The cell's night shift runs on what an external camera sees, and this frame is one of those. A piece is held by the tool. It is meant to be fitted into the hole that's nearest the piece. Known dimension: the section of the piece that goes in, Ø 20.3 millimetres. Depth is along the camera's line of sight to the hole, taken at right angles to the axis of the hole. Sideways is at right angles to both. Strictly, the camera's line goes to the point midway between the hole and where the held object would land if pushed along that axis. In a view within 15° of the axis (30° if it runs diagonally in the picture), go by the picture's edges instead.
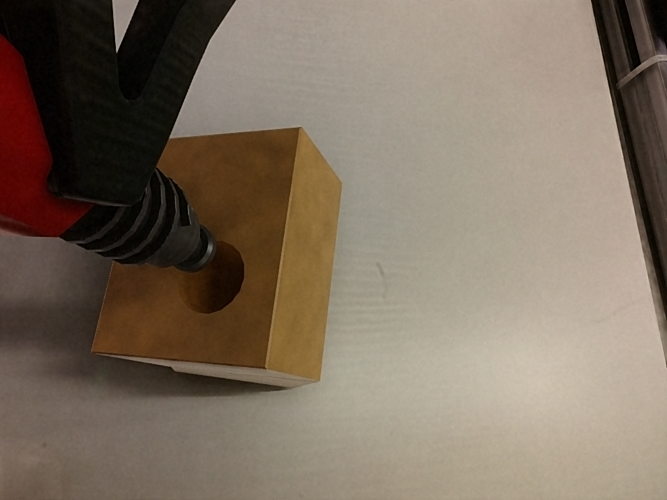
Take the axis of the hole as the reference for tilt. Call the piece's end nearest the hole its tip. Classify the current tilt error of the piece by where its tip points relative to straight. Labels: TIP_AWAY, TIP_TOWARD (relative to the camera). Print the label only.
TIP_AWAY

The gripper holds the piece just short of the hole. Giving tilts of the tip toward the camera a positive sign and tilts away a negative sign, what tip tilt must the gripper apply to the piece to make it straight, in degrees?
+5°

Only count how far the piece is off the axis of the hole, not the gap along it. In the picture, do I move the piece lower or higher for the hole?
Move it lower in the picture.

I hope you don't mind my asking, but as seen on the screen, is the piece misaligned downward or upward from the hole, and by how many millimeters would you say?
Upward, 4.3 mm

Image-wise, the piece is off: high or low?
High

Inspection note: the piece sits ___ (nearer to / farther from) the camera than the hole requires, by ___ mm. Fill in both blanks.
Nearer to, 4.6 mm

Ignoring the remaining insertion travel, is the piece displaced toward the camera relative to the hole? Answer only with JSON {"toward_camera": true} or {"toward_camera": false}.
{"toward_camera": true}

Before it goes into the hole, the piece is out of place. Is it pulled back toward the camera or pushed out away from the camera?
Pulled back
